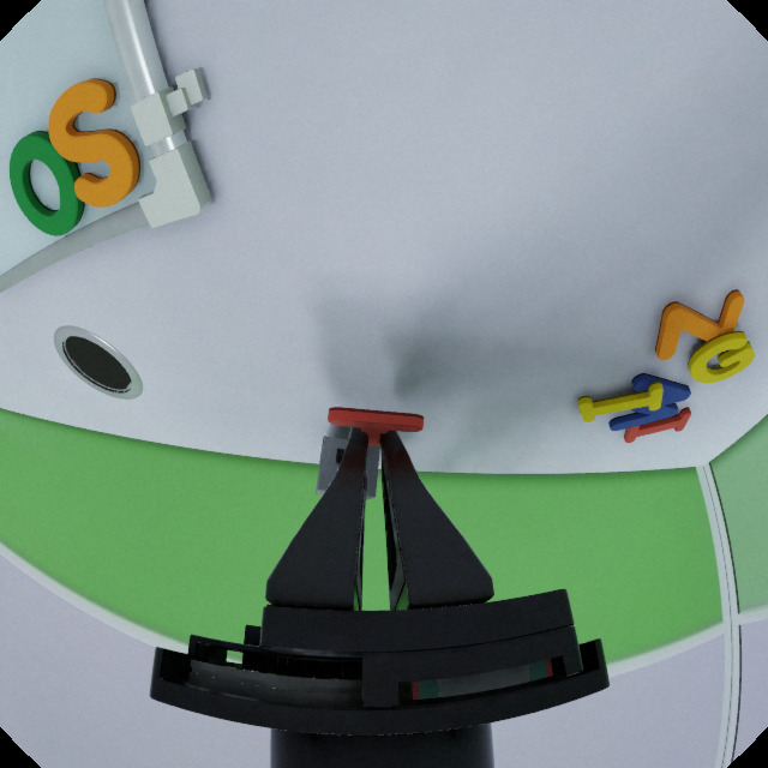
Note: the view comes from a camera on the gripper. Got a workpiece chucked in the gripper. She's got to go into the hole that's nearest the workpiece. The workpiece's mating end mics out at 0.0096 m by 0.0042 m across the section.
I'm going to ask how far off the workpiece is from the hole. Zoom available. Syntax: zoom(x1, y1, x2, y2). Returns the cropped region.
zoom(330, 370, 450, 490)
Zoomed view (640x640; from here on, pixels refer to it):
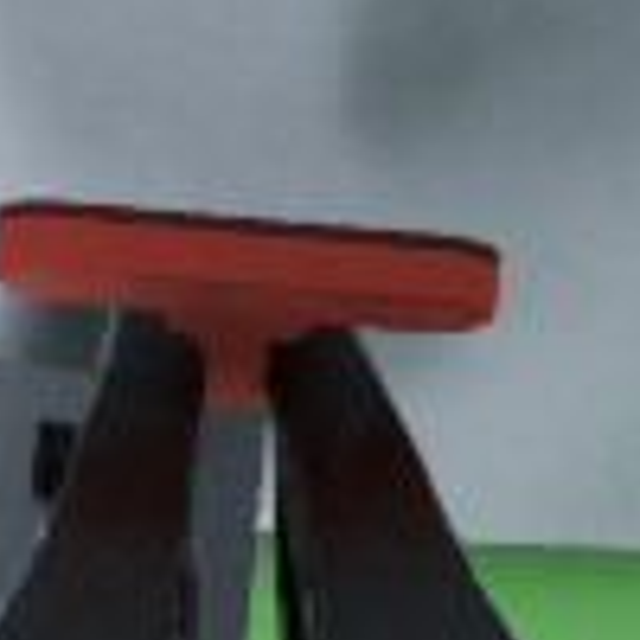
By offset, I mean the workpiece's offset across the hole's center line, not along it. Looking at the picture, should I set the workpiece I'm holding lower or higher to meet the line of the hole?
lower
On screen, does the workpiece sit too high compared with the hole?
Yes
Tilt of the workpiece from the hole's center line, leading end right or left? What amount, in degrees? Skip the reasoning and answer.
10.6° right
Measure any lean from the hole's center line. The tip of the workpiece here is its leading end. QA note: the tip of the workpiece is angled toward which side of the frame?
Right
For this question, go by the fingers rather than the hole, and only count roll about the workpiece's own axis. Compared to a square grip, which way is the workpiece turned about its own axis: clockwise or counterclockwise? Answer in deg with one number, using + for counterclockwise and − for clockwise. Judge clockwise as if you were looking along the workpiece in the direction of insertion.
-5.4
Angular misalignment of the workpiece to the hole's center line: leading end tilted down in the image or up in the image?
Up
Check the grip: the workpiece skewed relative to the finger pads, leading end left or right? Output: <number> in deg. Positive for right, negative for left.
+0.6
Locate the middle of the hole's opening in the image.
(105, 469)
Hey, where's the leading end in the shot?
(233, 384)
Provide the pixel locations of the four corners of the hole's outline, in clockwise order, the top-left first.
(39, 419), (179, 439), (171, 520), (28, 500)
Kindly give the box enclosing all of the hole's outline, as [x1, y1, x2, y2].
[28, 419, 179, 520]
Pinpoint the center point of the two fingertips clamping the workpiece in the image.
(235, 332)
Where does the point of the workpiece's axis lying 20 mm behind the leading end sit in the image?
(235, 334)
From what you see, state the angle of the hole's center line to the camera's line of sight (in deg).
12.3
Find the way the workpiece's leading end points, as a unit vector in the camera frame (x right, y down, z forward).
[-0.03, 0.34, 0.94]
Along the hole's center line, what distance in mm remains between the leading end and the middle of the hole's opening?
Can't tell exactly when looking along the axis: roughly 7 to 25 mm. A look from the side would help.
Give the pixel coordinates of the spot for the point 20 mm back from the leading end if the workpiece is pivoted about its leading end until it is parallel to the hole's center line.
(286, 324)
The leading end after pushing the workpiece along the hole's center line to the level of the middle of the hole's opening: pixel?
(193, 429)
